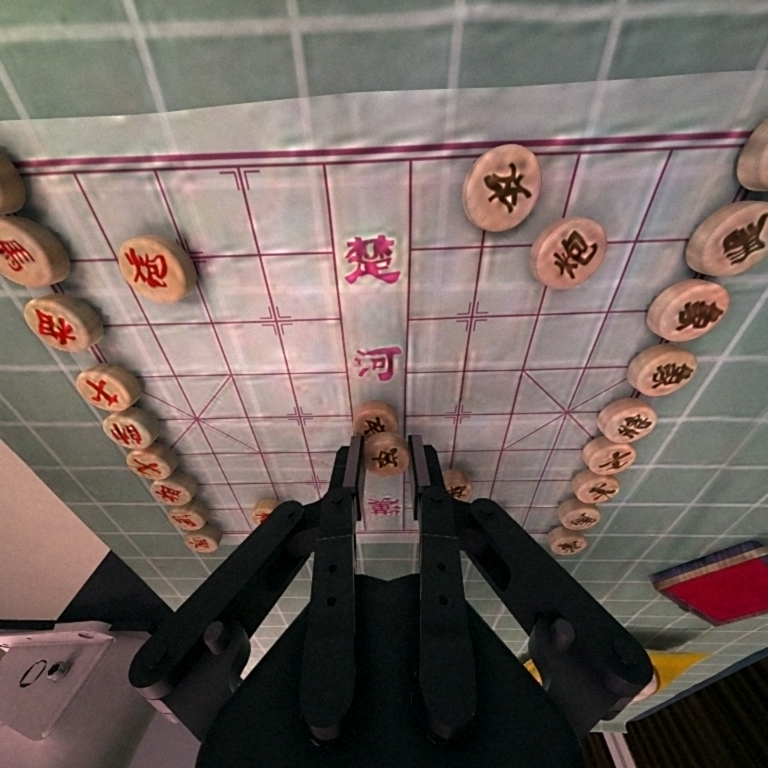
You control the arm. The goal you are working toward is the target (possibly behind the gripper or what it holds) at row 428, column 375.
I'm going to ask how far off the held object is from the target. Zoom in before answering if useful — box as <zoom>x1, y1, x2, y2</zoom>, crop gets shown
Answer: <zoom>320, 380, 430, 490</zoom>
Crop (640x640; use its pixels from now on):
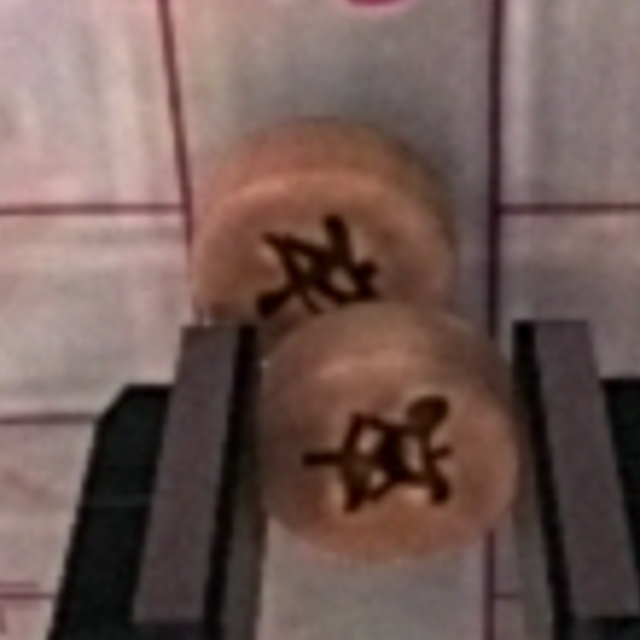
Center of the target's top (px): (323, 284)
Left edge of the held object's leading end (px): (255, 395)
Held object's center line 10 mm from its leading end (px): (388, 472)
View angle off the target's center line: 42.1°
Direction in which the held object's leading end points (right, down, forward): [0.01, -0.47, 0.88]
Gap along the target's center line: 0.003 m
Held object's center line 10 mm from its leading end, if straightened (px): (386, 480)
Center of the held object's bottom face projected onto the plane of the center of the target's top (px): (388, 375)

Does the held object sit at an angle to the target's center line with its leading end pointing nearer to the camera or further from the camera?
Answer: Further

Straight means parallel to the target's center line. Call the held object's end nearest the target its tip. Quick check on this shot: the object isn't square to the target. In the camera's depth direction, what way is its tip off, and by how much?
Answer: Away from the camera, 5.2°

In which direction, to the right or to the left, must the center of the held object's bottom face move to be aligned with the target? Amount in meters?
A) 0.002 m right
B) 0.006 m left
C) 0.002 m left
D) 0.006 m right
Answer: B

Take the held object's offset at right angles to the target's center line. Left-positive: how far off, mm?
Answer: -6 mm

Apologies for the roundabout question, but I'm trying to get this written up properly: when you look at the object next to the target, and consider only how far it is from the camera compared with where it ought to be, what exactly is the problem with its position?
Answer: It's too far from the camera

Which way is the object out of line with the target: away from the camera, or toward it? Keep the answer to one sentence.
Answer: It is out of line away from the camera.

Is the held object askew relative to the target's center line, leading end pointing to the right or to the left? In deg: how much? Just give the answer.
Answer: Left, 0.4°
